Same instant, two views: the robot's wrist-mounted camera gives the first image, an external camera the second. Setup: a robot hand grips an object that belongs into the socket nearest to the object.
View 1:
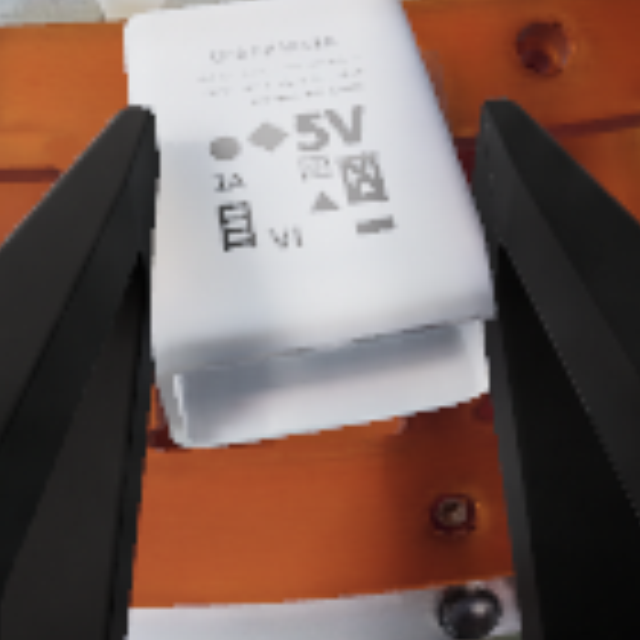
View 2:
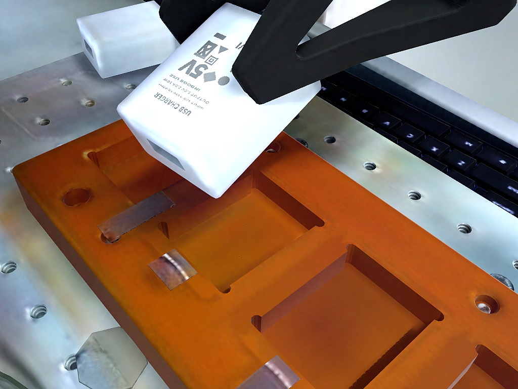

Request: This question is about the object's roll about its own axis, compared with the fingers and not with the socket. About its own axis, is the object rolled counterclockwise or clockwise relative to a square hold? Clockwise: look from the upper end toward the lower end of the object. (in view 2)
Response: Counterclockwise

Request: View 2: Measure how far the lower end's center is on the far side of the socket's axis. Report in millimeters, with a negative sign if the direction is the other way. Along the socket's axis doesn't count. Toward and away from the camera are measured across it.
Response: +4.0

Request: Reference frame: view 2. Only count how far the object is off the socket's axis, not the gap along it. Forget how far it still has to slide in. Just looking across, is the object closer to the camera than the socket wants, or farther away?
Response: farther away

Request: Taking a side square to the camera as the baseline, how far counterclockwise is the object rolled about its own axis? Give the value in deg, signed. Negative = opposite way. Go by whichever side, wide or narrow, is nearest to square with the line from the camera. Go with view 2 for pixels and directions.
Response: +29.0

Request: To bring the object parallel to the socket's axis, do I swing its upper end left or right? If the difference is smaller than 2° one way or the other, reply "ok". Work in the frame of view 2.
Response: Right

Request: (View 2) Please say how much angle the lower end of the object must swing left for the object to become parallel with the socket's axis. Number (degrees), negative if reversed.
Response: +15.8

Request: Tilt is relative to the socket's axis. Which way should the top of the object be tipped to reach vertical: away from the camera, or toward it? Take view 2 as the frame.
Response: away

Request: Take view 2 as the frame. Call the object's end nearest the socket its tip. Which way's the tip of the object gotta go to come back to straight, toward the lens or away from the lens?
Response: Toward

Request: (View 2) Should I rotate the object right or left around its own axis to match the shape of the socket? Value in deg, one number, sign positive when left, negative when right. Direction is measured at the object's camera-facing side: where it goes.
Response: +5.6

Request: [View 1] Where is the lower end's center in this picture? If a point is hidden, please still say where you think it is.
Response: [296, 255]

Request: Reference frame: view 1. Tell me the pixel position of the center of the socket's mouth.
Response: [264, 298]

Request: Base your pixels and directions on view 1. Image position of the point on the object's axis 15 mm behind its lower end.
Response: [296, 189]

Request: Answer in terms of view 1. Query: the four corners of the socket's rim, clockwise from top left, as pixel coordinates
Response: [134, 162], [373, 145], [405, 434], [146, 452]

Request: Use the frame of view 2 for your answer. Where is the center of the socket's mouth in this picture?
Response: [241, 224]

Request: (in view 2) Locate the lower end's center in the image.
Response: [232, 123]

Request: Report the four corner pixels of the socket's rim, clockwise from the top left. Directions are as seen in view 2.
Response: [154, 225], [256, 167], [327, 223], [223, 296]

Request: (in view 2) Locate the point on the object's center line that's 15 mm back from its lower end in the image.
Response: [217, 89]

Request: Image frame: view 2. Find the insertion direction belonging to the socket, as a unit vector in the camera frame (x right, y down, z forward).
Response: [-0.02, 0.71, 0.70]

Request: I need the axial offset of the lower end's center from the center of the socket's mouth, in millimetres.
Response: 41.1 mm

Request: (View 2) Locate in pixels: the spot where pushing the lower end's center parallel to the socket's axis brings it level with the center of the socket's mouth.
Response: [233, 216]

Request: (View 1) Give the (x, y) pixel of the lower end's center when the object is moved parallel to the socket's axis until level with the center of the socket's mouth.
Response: [296, 299]
